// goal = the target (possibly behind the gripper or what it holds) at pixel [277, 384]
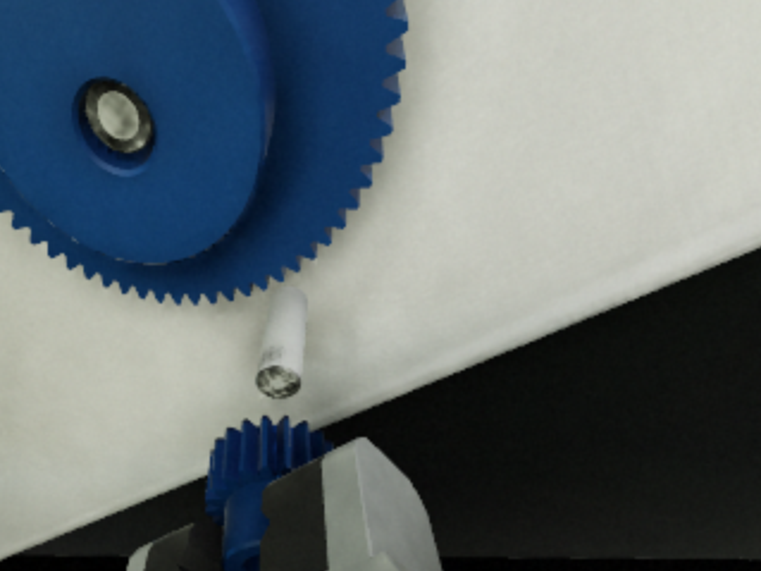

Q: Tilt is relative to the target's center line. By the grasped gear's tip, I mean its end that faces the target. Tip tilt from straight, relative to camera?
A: 6.5° away from the camera.

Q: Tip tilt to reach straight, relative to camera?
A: 6.5° toward the camera.

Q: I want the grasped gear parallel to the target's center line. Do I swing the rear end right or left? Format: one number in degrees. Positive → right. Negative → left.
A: -5.5

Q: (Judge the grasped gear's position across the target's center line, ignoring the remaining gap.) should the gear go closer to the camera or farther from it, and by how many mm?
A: closer to the camera, 9.3 mm

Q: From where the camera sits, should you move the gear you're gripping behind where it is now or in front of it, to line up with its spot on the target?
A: In front

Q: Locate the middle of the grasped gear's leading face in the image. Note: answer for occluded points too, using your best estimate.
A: [272, 459]

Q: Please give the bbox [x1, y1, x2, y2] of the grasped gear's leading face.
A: [210, 415, 335, 495]

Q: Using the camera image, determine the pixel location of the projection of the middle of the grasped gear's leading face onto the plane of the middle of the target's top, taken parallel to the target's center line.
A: [277, 419]
